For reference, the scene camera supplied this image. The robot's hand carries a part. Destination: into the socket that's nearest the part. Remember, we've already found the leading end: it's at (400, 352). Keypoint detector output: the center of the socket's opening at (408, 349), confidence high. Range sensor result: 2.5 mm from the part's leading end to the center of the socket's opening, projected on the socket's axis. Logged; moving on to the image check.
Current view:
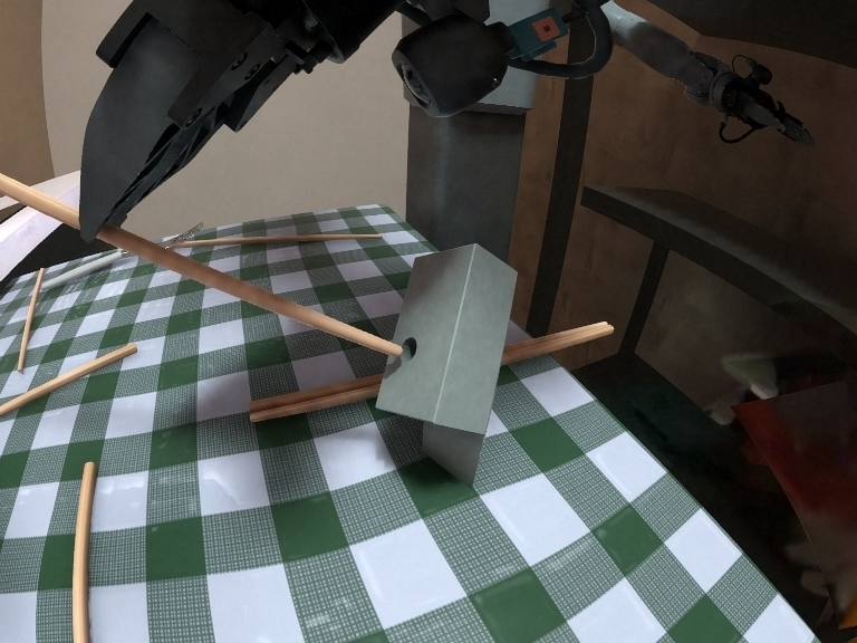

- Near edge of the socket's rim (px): (415, 352)
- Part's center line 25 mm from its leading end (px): (337, 328)
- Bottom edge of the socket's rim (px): (403, 362)
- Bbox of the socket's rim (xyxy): [399, 337, 416, 362]
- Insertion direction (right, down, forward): [0.73, 0.33, 0.60]
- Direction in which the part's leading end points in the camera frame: [0.85, 0.36, 0.38]
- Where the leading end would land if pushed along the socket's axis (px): (406, 354)
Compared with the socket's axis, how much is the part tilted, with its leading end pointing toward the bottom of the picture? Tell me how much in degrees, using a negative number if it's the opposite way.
0.3
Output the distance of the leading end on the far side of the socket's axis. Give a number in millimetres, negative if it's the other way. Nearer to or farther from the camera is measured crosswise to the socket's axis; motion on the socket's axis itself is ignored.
0
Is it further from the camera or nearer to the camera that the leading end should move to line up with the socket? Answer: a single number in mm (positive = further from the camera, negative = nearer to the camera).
0
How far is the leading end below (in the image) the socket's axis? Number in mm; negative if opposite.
2
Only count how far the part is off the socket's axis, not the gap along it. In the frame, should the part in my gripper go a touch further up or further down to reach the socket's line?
up
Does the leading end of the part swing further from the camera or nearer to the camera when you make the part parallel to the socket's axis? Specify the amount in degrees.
14.9 deg further
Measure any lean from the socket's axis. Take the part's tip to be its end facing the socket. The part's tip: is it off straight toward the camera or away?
Toward, by 14.9°.
